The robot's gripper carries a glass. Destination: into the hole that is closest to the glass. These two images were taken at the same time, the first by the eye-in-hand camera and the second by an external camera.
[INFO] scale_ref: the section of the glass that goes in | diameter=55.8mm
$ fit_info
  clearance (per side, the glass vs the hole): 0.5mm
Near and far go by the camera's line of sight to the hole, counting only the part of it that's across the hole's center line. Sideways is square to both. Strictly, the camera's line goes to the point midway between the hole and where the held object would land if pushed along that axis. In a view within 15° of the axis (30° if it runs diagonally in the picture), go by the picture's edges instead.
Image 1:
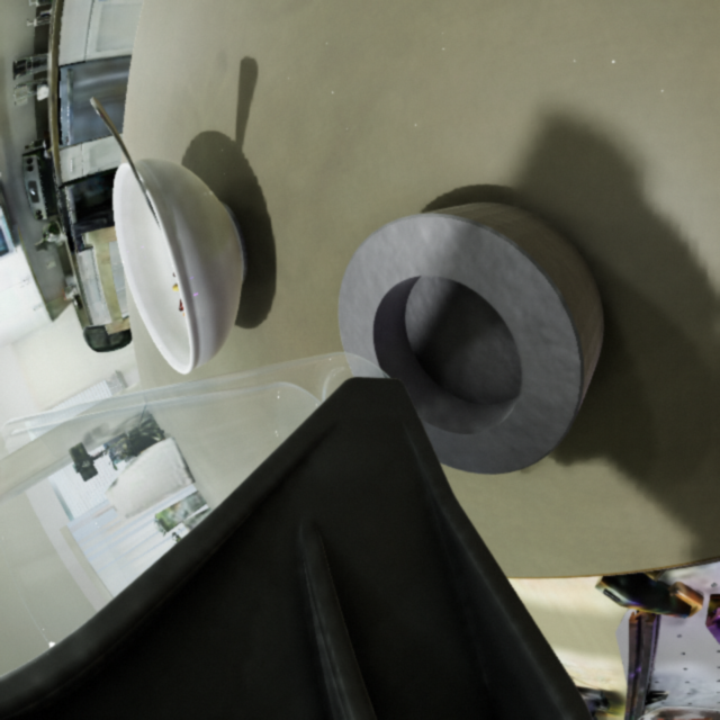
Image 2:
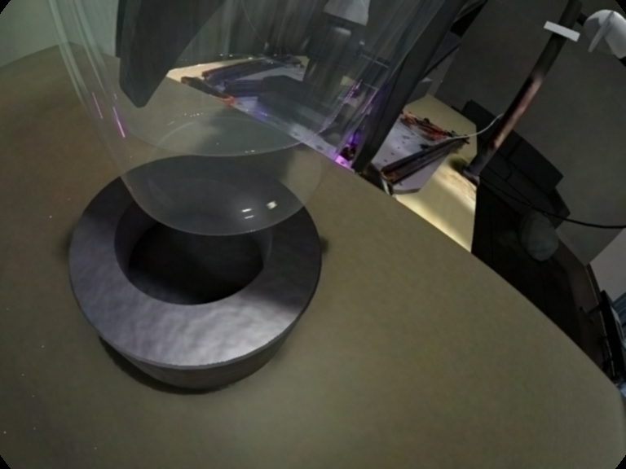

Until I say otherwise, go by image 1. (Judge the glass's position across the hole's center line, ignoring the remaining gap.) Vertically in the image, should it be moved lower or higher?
Higher
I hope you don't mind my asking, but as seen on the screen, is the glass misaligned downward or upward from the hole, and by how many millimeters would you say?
Downward, 2.8 mm
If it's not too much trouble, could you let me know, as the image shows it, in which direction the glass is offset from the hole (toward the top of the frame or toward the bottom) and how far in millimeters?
Toward the bottom of the frame, 2.8 mm
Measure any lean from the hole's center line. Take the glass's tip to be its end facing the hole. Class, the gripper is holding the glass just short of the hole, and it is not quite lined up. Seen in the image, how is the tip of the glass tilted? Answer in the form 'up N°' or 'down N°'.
down 6.8°
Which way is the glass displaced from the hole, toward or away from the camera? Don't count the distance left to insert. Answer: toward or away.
away
